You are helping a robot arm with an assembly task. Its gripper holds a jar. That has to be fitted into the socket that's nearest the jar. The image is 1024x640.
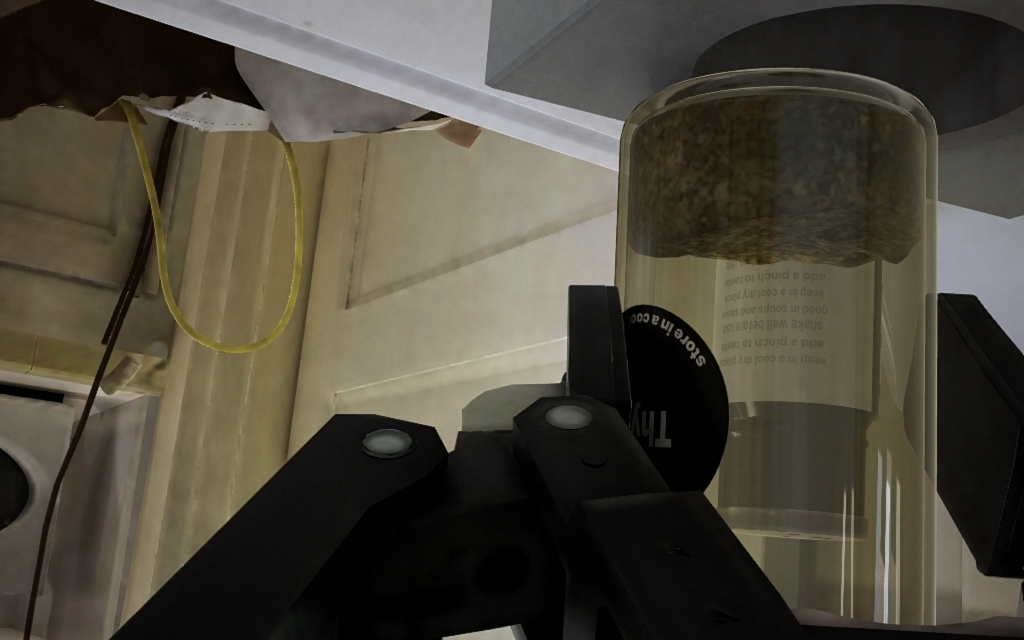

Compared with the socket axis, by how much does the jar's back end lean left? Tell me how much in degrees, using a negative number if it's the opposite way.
-0.8

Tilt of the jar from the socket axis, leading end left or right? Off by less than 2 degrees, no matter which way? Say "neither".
neither

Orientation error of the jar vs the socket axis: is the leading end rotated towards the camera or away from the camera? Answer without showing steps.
Towards

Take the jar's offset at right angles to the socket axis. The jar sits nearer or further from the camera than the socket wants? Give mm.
Further, 2.2 mm.
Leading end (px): [775, 109]
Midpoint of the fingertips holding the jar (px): [759, 347]
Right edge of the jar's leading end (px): [924, 105]
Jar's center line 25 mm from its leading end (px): [771, 284]
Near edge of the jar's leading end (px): [771, 60]
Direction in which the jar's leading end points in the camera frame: [0.05, -0.99, 0.13]
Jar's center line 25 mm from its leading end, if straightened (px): [768, 281]
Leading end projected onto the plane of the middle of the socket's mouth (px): [776, 90]
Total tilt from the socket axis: 4.4 degrees
